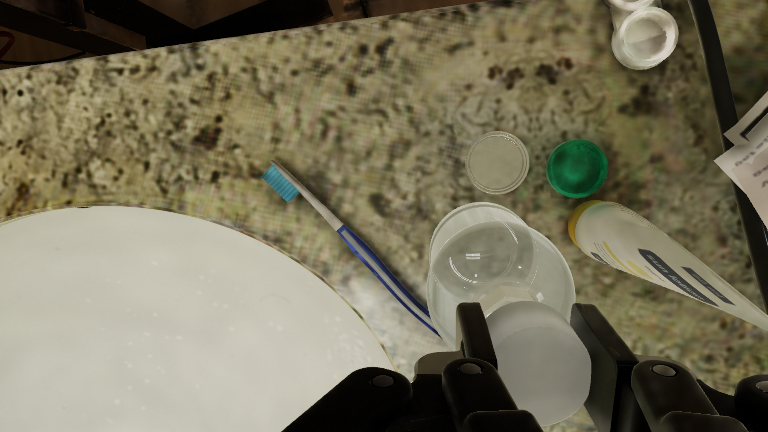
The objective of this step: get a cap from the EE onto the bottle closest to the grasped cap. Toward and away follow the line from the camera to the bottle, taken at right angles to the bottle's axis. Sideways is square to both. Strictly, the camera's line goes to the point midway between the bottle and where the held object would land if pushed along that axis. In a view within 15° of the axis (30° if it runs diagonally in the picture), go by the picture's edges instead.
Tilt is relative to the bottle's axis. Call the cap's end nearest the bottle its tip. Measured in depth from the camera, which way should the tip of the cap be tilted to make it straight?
Away from the camera

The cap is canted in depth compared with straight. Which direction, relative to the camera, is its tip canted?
Toward the camera

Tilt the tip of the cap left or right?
Right

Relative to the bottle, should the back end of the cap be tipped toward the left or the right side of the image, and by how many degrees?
Toward the left side, 2 degrees

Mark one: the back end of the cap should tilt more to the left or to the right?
left

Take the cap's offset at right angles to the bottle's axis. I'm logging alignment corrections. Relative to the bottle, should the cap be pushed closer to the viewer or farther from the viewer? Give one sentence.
It should be pushed farther from the viewer.

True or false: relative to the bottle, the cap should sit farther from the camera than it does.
True
